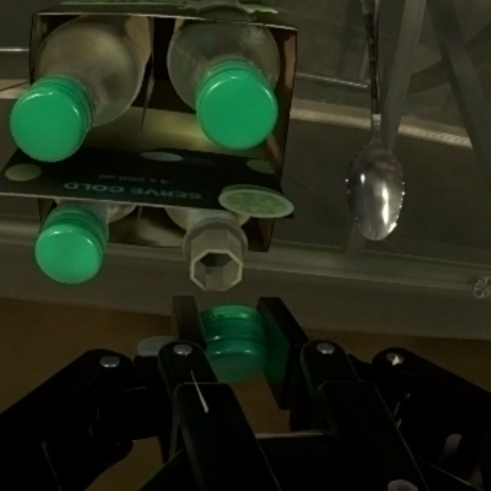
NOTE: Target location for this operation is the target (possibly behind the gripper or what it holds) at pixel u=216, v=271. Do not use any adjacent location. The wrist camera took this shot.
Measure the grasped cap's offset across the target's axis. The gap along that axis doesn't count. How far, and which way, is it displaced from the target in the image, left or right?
2 mm right
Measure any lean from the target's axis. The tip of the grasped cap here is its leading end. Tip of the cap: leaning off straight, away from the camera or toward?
Toward
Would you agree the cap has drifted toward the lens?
No
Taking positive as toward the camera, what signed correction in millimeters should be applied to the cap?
+5 mm
